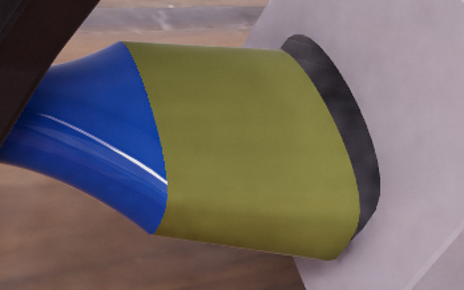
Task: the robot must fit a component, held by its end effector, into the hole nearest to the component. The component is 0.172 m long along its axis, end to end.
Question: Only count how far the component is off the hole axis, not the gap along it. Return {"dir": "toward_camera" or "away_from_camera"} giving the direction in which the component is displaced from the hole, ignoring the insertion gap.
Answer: {"dir": "away_from_camera"}
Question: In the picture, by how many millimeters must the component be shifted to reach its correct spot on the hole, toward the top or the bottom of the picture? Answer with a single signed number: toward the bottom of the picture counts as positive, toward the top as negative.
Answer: -4 mm
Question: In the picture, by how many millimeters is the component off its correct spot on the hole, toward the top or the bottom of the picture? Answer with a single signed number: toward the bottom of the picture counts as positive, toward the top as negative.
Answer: +4 mm
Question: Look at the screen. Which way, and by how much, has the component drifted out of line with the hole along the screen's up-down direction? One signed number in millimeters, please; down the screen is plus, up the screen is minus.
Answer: +4 mm
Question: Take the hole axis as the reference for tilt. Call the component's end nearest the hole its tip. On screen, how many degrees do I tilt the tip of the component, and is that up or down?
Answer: 6.3°, down
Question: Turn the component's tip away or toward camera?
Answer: away
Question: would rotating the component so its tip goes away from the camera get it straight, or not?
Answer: yes
